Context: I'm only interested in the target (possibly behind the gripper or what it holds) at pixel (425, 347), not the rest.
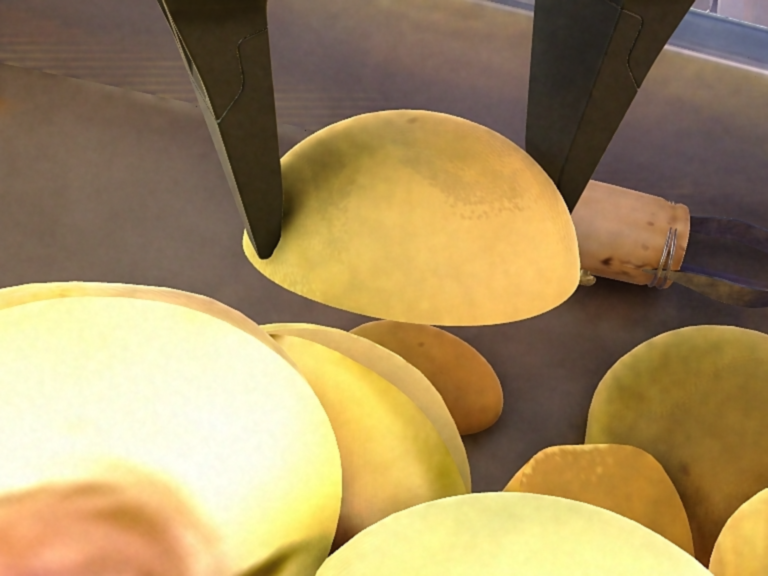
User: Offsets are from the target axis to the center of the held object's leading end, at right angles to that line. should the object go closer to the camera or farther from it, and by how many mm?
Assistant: farther from the camera, 5 mm

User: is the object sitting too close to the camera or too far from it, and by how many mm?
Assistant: too close to the camera, 5 mm

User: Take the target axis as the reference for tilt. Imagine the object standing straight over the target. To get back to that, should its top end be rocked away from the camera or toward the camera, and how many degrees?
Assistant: Toward the camera, 16 degrees.

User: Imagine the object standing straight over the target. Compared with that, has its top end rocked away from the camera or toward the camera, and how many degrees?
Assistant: Away from the camera, 16 degrees.

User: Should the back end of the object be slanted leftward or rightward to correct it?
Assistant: It should be slanted rightward.

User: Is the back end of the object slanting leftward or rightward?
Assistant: It slants leftward.

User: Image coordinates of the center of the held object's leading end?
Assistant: [410, 255]

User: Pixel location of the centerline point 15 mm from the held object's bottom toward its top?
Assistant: [416, 189]

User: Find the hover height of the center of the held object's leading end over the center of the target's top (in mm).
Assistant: 31

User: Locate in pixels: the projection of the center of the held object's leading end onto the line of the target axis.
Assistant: [452, 250]

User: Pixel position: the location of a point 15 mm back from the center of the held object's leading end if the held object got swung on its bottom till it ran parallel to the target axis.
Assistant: [423, 201]

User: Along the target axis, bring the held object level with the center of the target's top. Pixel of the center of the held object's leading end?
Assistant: [386, 352]
